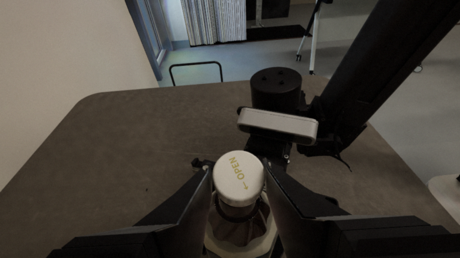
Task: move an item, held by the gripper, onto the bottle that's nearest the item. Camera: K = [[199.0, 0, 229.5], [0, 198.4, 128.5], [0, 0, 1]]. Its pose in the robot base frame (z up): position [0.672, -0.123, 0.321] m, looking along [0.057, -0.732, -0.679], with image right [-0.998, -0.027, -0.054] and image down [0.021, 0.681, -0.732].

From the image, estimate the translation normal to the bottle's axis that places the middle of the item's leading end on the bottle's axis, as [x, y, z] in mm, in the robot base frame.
[1.5, 1.9, 0.0]

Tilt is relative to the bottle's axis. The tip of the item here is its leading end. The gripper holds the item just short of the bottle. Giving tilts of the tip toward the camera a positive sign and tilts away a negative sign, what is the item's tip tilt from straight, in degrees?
-14°

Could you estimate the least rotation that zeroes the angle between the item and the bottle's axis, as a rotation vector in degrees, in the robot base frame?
[14, 1, 0]

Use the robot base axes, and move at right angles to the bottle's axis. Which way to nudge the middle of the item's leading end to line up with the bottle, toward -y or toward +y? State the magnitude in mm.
+y, 1.9 mm

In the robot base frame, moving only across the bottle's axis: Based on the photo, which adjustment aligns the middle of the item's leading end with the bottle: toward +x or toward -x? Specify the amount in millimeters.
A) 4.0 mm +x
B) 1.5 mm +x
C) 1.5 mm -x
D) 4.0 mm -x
B

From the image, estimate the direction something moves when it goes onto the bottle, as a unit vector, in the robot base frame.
[0.00, 0.00, -1.00]
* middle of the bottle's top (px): (236, 189)
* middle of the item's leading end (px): (238, 181)
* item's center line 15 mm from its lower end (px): (238, 173)
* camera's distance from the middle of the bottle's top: 13.2 cm
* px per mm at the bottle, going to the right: 1.6
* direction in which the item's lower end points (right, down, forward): [0.05, 0.54, 0.84]
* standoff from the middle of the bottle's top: 5.5 mm
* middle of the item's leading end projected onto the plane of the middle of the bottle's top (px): (239, 186)
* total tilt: 14°
